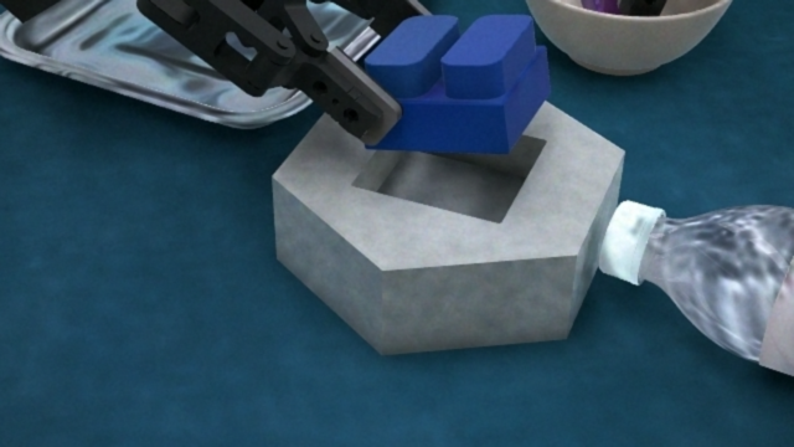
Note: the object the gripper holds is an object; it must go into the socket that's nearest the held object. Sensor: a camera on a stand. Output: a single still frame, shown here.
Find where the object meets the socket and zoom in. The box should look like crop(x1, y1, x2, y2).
crop(230, 0, 650, 420)
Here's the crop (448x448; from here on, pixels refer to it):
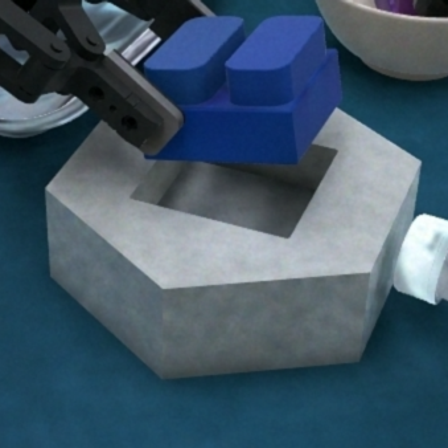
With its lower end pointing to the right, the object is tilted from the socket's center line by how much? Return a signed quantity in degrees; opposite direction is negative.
9
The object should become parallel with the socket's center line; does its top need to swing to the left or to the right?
Right
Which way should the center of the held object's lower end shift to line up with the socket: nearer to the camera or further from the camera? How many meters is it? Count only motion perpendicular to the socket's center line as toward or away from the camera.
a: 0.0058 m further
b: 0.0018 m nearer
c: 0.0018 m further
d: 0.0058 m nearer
d
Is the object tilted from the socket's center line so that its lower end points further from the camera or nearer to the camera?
Nearer
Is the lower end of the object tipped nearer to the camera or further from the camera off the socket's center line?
Nearer
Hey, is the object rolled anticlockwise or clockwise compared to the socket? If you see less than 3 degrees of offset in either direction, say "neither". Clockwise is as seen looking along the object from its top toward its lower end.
neither
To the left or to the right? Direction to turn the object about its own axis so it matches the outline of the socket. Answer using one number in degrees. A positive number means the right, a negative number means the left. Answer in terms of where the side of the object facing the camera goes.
-1
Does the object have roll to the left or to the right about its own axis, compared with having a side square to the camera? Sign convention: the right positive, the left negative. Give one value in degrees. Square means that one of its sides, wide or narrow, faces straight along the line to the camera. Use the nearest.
-22
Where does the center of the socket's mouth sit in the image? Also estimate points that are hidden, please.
x=236, y=173
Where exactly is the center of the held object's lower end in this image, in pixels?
x=245, y=129
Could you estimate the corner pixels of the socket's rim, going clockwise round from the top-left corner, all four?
x=189, y=115, x=338, y=149, x=289, y=239, x=128, y=198
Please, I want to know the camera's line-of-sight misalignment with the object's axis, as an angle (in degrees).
66 degrees
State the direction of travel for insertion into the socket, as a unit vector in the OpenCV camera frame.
[-0.01, 0.79, 0.62]
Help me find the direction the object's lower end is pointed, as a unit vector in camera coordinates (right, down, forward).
[0.14, 0.87, 0.47]
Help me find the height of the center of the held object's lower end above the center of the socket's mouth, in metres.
0.0169 m
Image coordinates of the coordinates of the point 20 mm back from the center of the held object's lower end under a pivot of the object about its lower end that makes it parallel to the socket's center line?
x=247, y=86
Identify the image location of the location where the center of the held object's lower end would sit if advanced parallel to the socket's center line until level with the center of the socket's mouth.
x=243, y=165
